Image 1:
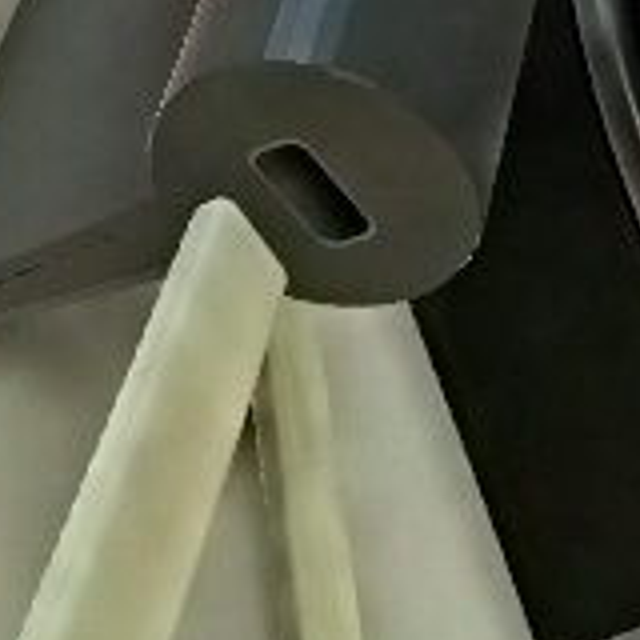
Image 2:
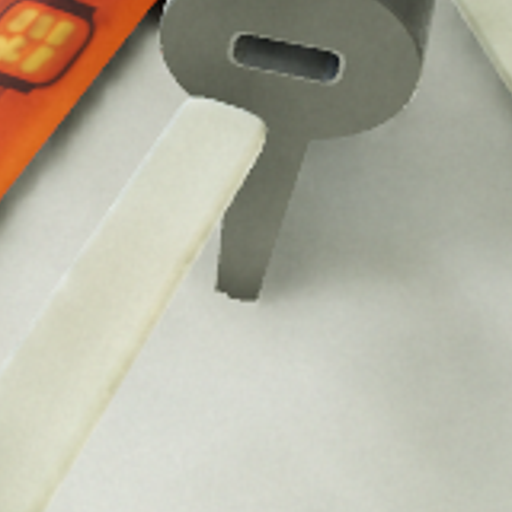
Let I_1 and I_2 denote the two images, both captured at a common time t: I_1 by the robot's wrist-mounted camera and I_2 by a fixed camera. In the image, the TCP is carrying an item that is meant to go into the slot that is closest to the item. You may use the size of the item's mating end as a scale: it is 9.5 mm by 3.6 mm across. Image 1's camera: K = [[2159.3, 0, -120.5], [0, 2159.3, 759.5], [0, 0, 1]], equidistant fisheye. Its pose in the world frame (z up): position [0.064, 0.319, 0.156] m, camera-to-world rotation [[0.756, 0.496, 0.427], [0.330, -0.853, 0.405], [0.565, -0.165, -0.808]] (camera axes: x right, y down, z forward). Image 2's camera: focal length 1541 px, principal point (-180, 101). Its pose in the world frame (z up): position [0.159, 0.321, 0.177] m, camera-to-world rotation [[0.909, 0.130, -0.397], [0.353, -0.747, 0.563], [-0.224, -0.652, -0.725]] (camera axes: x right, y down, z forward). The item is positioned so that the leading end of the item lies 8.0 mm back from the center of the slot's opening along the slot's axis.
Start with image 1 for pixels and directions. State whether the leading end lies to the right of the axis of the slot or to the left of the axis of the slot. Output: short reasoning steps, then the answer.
Leading end at (244, 236), slot at (312, 193)
Gap along the axis ≈ 8.0 mm
Pushed straight in, it lands at (268, 164)
Its miss has a component of 51.0 px to the left
Scale that way ≈ 12.65 px/mm
Offset = 51.0 / 12.65 = 4.0 mm
Final answer: Left
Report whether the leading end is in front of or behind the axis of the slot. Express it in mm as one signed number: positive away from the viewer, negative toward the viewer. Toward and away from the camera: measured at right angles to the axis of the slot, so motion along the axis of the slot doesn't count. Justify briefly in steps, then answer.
Image 1: leading end at (244, 236), slot at (312, 193)
Image 2: leading end at (229, 113), slot at (285, 58)
Let g be the gap along the axis, d the offset away from image 1's camera, and s the offset to the right in image 1
s ≈ -4.0 mm
In image 1 it looks 4.7 mm out along the axis: 0.74 g + 0.67 d + 0.01 s = 4.7
In image 2 it looks -4.1 mm across the axis (right is positive): 0.69 d + 0.73 s = -4.1
Solving: g = 8.0 mm, d = -1.7 mm
Final answer: -1.7
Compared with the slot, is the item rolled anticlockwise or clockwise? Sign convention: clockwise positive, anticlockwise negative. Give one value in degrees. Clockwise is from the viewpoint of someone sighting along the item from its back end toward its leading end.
-1
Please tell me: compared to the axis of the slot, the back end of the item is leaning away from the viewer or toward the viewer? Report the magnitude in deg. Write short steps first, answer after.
If it were straight, the item would be seen about 50° from end-on
It's seen about 34° from end-on
Its back end leans 50 - 34 = 16° toward the viewer, so its leading end points away from the viewer
Final answer: 16° toward
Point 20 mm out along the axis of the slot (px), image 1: (253, 384)
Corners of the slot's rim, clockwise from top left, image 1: (247, 157), (298, 139), (376, 230), (326, 245)
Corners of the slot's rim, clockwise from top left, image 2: (236, 32), (342, 53), (334, 84), (231, 62)
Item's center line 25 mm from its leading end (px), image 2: (135, 260)
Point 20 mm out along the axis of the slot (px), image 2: (249, 203)
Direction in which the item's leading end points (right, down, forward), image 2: [0.53, -0.56, 0.64]
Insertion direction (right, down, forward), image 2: [0.35, -0.75, 0.56]
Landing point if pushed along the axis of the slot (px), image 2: (244, 58)
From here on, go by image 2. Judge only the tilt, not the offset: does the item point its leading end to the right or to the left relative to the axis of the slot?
Right
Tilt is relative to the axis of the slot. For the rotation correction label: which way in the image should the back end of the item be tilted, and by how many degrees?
Right, 11°
